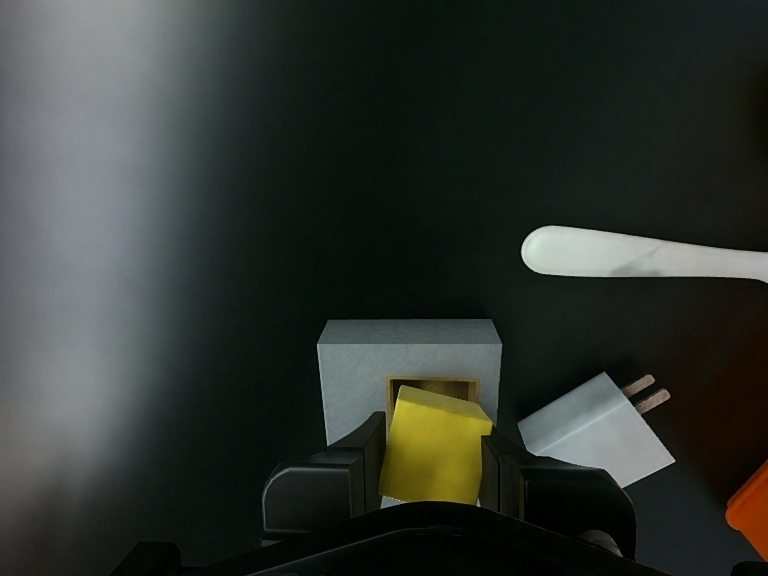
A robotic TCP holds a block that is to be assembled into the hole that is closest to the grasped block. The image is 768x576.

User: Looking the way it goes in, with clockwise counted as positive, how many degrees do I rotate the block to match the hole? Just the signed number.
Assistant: -12

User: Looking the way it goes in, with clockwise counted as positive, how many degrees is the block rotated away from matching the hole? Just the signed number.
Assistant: +12

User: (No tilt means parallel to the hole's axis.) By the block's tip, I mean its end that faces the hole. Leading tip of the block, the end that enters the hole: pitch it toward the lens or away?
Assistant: Toward the lens

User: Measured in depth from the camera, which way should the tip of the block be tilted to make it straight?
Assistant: Toward the camera

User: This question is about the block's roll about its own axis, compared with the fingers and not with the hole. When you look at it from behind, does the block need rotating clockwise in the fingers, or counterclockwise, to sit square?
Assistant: counterclockwise

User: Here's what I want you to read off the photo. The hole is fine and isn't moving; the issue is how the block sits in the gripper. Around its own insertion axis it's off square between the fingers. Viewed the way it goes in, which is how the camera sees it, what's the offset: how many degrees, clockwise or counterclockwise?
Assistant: 13 degrees clockwise

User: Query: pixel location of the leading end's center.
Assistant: (431, 433)

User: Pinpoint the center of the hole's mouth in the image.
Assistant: (432, 416)

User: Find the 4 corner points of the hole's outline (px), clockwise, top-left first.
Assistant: (389, 379), (476, 379), (473, 451), (391, 450)

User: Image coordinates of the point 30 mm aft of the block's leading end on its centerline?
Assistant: (434, 456)

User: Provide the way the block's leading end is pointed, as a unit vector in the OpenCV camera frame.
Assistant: [0.08, 0.08, 0.99]

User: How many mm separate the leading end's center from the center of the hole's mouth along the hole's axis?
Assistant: 12 mm

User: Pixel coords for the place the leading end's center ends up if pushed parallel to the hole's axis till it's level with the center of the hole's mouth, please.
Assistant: (430, 416)

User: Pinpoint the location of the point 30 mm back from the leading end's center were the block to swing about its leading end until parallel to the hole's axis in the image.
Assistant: (435, 489)
